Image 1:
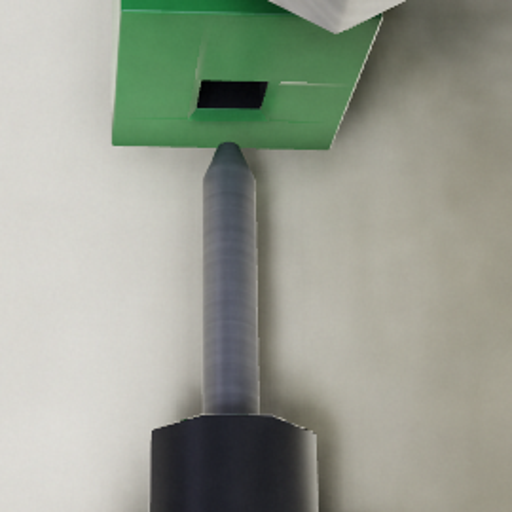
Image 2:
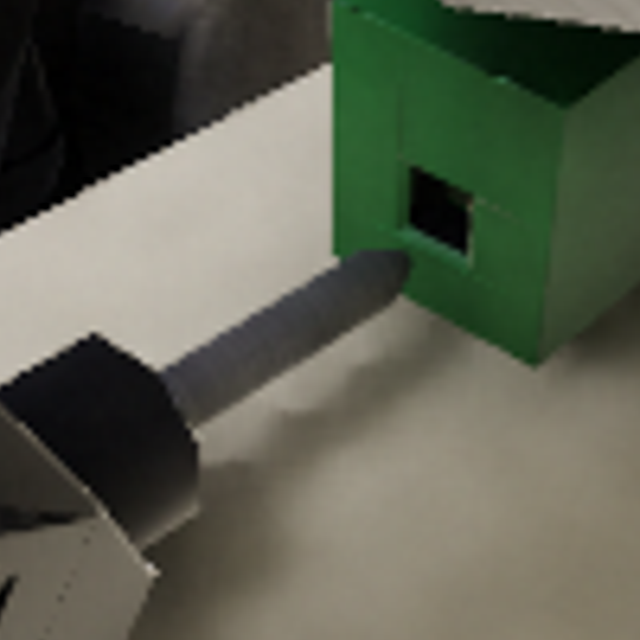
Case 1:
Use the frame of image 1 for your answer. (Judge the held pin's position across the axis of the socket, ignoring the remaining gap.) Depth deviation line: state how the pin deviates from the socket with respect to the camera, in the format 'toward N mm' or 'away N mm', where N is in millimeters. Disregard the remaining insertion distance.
away 3 mm
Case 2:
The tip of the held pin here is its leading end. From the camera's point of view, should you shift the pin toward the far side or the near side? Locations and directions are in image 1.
The near side
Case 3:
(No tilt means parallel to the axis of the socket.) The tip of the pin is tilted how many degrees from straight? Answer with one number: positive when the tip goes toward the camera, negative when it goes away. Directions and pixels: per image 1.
-4°
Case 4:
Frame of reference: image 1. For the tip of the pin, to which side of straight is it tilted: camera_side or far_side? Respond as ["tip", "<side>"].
["tip", "far_side"]
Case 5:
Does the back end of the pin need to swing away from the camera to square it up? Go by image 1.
Yes
